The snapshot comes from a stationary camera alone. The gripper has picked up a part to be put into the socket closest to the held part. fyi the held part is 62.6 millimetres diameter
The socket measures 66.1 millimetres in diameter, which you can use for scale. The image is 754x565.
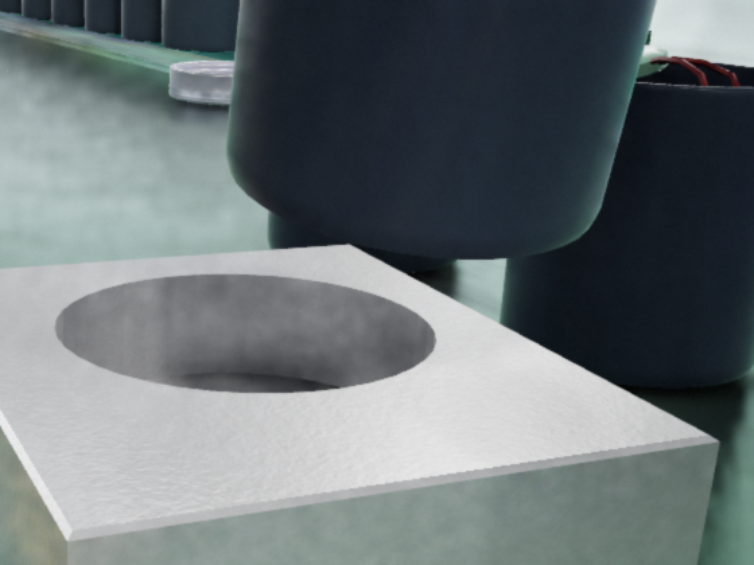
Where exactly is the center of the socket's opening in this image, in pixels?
[245, 325]
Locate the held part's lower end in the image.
[408, 183]
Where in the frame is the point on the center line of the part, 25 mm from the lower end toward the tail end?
[435, 36]
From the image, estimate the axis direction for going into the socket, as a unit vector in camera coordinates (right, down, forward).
[-0.03, 0.93, 0.35]
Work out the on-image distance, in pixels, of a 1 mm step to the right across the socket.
5.7
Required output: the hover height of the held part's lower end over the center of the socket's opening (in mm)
25.6 mm
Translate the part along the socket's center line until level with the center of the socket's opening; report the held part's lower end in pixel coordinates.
[396, 328]
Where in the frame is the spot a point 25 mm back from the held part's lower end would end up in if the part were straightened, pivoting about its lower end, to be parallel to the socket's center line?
[421, 30]
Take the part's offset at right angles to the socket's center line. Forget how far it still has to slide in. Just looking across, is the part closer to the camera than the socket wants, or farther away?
farther away
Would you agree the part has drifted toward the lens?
No
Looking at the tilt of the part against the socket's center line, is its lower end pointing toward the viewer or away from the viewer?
away
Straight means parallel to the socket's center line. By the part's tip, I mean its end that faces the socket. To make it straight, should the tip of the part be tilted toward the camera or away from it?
The tip should be tilted 10° toward the camera.
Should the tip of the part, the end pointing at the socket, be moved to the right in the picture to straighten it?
Yes
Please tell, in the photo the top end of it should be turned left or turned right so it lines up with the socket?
left
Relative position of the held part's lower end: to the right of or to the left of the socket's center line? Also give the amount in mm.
right, 26.5 mm
